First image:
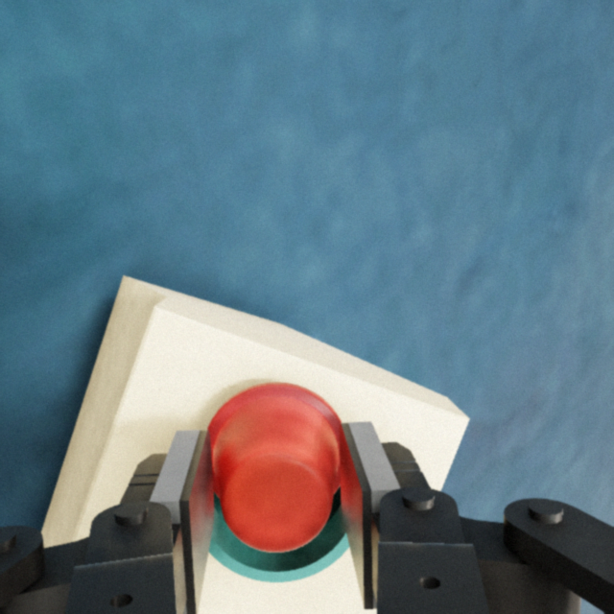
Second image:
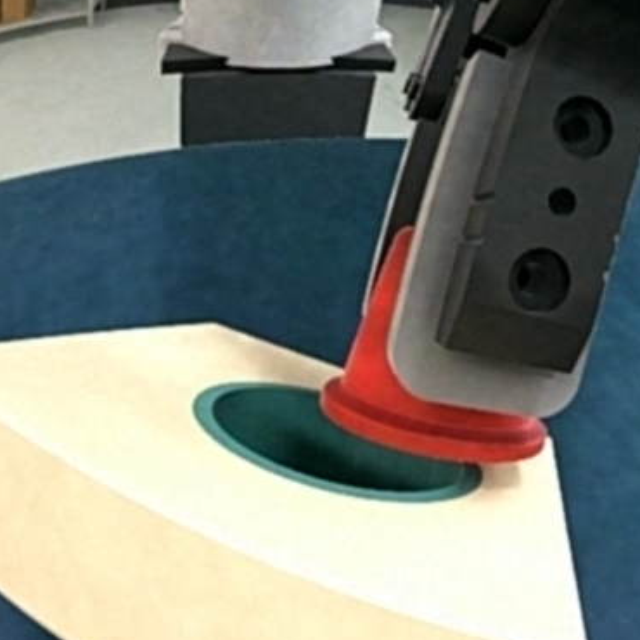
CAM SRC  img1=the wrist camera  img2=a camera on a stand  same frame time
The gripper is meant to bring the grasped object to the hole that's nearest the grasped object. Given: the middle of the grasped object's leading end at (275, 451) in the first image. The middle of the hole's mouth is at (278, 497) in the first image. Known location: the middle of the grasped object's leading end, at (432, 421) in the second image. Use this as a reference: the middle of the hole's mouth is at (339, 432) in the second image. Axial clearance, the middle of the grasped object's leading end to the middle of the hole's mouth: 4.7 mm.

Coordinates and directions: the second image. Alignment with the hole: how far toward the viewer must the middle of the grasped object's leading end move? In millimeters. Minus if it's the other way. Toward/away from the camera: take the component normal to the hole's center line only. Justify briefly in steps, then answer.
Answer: The second image: leading end at (432, 421), hole at (339, 432)
The first image: leading end at (275, 451), hole at (278, 497)
Let g be the gap along the axis, d the offset away from the second image's camera, and s the offset to the right in the second image
s ≈ 12.7 mm
In the second image it looks 5.0 mm out along the axis: 0.95 g + 0.3 d - 0.02 s = 5.0
In the first image it looks -0.2 mm across the axis (right is positive): -0.98 d + 0.2 s = -0.2
Solving: g = 4.6 mm, d = 2.8 mm
Answer: 2.8
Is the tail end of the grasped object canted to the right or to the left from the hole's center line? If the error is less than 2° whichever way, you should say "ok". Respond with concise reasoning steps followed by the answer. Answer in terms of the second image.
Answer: Leading end at (432, 421)
10 mm back along its center line: (446, 355)
If it were straight, that would be at (452, 356)
The difference has a component of 5.9 px to the left
At about 6.86 px/mm, that's 5.9 / 6.86 = 0.9 mm
Its tail end leans asin(0.9 / 10) = 5° that way, so its leading end points to the right
Answer: left
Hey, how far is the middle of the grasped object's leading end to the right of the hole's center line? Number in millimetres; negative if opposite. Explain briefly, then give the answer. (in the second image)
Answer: Leading end at (432, 421), hole at (339, 432)
Gap along the axis ≈ 4.7 mm
Pushed straight in, it lands at (424, 450)
Its miss has a component of 86.6 px to the right
Scale that way ≈ 6.79 px/mm
Offset = 86.6 / 6.79 = 12.8 mm
Answer: 12.8
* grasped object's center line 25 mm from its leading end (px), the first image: (276, 501)
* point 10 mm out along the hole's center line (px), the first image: (279, 514)
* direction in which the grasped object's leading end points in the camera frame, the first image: [-0.05, -0.20, 0.98]
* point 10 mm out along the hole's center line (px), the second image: (357, 365)
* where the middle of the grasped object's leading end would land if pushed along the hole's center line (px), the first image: (275, 444)
